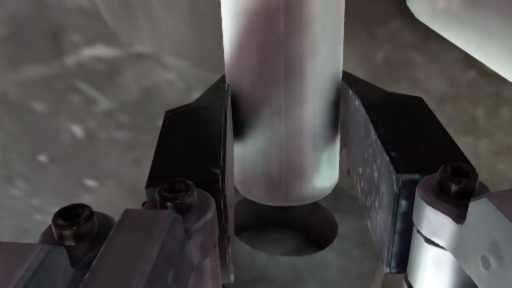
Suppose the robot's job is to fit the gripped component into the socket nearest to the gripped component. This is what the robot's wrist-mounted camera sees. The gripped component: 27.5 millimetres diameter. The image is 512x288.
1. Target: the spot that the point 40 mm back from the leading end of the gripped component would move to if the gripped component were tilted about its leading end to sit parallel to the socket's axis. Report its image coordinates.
(303, 27)
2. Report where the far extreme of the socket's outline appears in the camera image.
(286, 192)
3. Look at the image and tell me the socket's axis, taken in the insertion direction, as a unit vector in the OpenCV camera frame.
[-0.08, 0.89, 0.44]
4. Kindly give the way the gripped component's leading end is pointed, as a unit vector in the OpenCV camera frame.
[0.04, 0.91, 0.42]
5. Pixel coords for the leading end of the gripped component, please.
(285, 179)
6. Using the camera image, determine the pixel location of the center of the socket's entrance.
(282, 220)
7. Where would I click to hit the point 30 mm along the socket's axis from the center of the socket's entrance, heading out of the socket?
(296, 113)
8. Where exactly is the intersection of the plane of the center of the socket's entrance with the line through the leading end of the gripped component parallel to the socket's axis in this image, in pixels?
(281, 207)
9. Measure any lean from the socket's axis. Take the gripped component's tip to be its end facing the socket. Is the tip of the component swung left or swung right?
It's swung right.
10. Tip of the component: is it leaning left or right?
Right.
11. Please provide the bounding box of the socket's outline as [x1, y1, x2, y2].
[227, 191, 338, 256]
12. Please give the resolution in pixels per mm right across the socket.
3.9
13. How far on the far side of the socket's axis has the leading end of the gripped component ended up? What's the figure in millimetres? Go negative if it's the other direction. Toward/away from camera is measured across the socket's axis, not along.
6
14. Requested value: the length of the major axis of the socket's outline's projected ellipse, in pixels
112 px
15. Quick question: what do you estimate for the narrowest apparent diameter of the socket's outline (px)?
63 px
